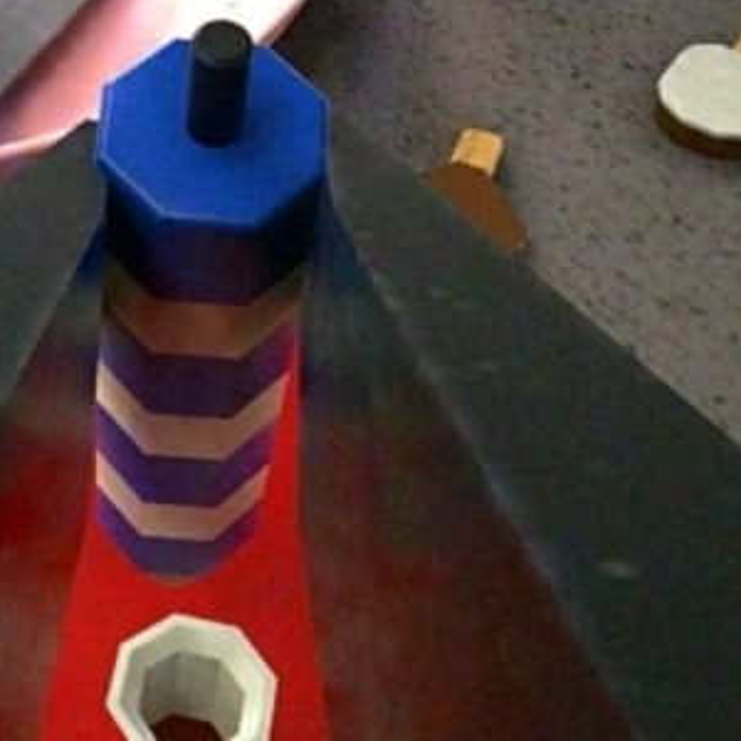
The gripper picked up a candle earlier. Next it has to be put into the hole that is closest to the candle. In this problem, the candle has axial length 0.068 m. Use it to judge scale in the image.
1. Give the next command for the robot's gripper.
Tilt the candle's upper end 15° away from the camera, pivoting on its bottom. Move the candle 3.3 mm right and 3.8 mm toward the camera. Then guide it straight in.
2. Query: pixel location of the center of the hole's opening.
(192, 692)
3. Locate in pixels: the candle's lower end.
(172, 550)
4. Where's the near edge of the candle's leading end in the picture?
(166, 590)
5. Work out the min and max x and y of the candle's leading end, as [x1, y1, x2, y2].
[133, 512, 211, 590]
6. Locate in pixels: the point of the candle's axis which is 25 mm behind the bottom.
(184, 422)
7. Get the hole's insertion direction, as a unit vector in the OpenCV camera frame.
[-0.06, 0.80, 0.59]
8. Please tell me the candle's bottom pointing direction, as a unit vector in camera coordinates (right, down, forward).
[-0.03, 0.63, 0.78]
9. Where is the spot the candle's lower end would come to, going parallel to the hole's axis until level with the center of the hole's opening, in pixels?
(161, 646)
